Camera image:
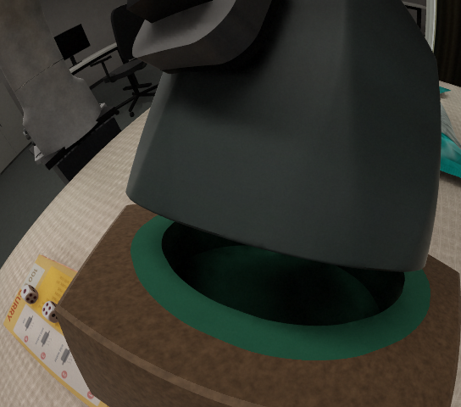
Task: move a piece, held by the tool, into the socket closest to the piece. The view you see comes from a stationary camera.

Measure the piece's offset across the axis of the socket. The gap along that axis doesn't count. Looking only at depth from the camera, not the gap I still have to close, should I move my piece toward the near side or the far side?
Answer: Toward the far side.
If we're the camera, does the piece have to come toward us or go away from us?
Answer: away from us
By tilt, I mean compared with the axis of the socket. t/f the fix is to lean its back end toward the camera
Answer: true
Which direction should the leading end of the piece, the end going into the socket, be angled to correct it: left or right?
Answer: right
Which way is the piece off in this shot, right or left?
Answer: It's off to the left.
